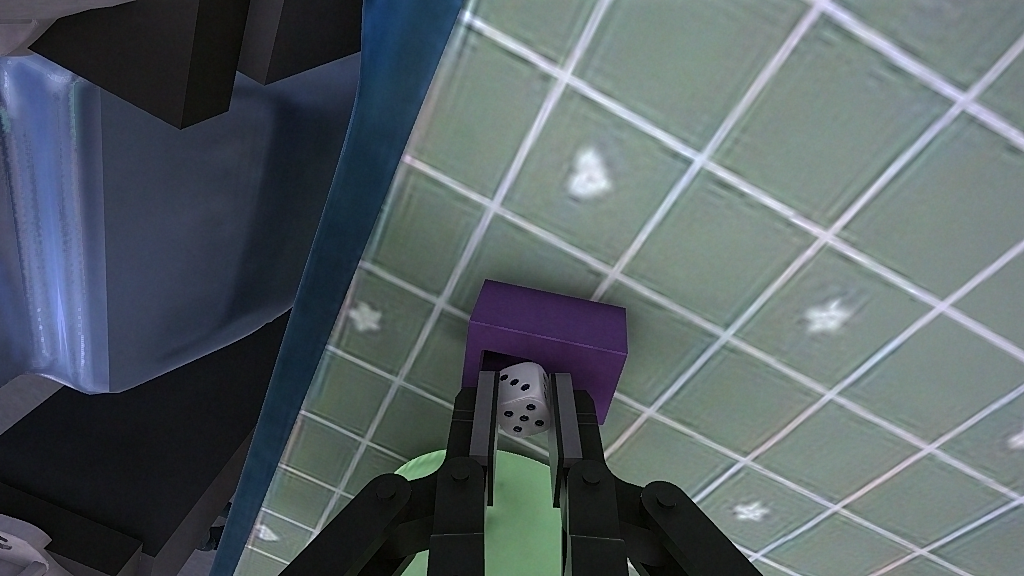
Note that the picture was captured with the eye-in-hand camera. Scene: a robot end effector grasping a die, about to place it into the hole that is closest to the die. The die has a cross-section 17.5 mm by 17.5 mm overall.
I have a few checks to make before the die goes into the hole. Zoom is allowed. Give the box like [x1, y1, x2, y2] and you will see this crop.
[430, 300, 600, 470]
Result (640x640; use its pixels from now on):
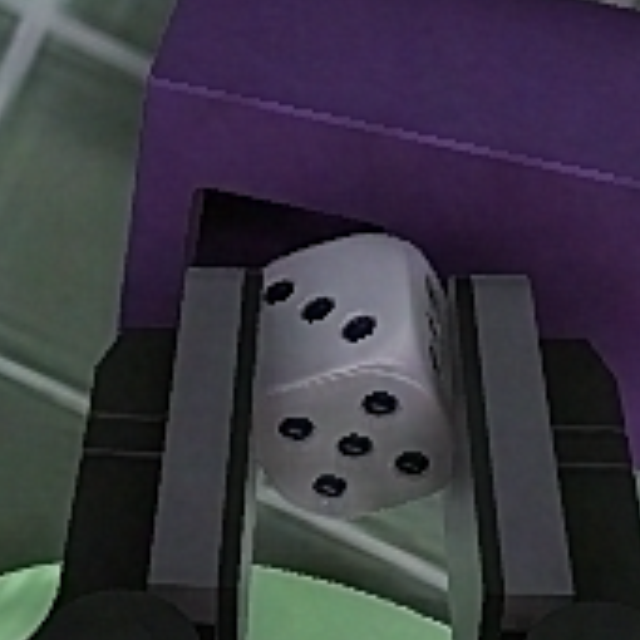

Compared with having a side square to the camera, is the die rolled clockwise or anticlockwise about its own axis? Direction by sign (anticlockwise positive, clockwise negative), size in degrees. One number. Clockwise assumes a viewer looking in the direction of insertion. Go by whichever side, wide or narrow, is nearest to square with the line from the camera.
21

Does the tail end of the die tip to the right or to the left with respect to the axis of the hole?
right

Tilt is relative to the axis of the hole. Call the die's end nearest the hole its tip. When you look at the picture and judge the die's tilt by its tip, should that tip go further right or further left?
The tip should go further right.

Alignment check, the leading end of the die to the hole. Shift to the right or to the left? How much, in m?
left, 0.007 m

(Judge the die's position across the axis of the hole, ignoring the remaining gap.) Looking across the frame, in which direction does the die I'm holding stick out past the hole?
To the right.

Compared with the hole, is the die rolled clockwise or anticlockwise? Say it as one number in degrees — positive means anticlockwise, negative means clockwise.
31

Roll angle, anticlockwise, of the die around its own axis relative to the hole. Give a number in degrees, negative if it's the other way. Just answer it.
31
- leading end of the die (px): (352, 306)
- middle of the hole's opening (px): (277, 278)
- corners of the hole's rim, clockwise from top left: (193, 184), (387, 226), (356, 368), (172, 328)
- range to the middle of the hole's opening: 18.7 cm
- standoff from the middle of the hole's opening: 0.002 m
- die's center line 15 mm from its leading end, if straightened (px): (329, 423)
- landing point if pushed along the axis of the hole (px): (356, 289)
